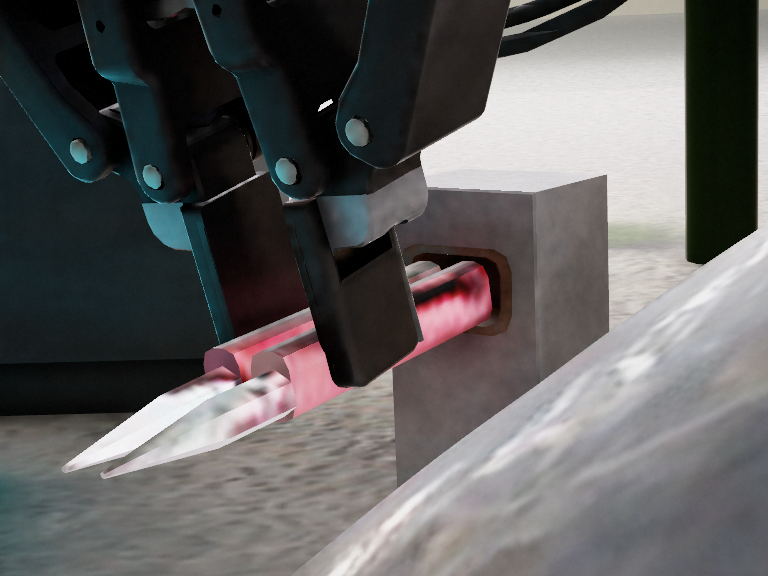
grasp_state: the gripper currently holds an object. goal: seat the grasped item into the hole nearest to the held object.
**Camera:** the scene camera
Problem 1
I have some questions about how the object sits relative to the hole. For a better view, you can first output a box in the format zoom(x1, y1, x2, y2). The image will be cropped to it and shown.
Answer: zoom(160, 90, 630, 560)
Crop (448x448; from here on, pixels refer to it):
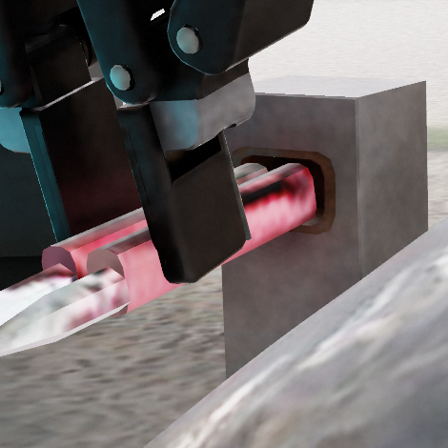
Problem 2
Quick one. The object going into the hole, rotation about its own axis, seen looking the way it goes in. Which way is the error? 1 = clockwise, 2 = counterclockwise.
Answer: 2
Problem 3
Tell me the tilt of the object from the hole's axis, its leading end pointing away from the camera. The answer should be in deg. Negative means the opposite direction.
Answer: -5
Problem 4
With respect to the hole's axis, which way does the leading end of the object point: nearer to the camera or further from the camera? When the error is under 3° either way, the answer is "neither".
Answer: nearer
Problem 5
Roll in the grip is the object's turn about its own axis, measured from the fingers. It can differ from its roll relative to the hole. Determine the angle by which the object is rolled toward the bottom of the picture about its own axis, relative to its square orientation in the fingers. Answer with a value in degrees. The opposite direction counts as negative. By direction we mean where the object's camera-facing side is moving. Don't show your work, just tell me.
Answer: 0
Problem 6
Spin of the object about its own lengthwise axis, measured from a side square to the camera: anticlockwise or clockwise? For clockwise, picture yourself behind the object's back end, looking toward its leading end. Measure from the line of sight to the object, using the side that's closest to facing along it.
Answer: clockwise
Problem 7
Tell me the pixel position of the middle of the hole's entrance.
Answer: (280, 190)
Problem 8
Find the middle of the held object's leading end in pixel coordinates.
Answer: (276, 191)
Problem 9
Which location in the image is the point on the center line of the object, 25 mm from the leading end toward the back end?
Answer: (207, 224)
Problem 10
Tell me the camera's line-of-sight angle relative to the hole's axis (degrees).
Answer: 35
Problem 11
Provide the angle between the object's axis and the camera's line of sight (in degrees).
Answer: 41
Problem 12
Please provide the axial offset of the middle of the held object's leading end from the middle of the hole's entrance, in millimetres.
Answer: 1.9
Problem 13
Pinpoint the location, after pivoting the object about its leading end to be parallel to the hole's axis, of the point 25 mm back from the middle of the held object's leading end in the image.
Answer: (211, 212)
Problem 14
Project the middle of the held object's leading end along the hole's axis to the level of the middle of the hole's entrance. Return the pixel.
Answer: (281, 190)
